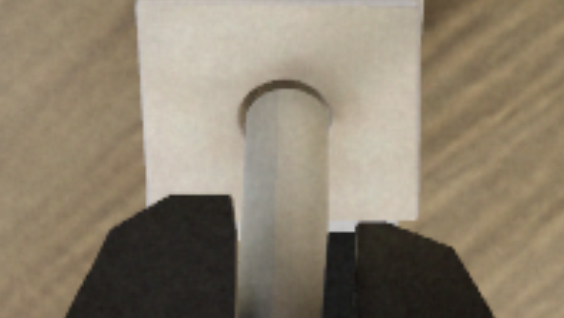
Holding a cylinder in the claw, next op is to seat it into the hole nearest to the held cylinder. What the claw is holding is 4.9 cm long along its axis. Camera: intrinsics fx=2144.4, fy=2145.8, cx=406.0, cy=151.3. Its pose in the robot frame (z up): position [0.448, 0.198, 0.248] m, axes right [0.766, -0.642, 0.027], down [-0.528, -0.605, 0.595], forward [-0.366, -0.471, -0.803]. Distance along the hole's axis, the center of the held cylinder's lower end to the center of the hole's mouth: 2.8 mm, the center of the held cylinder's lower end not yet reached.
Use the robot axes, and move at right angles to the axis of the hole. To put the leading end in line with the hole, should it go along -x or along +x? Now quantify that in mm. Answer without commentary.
-x, 1 mm
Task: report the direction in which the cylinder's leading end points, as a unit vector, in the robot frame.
[0.00, 0.00, -1.00]
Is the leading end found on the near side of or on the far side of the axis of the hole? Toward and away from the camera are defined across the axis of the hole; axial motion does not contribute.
near side
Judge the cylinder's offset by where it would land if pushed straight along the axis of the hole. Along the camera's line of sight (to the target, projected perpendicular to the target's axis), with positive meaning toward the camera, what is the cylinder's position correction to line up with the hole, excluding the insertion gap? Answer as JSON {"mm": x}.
{"mm": -2}
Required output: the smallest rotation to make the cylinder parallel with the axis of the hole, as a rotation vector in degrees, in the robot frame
[0, 0, 0]
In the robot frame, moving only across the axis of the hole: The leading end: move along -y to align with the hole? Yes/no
yes
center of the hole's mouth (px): (284, 118)
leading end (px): (287, 122)
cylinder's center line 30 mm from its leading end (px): (282, 307)
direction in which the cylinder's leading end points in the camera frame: [-0.03, -0.60, 0.80]
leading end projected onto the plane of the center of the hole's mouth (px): (287, 106)
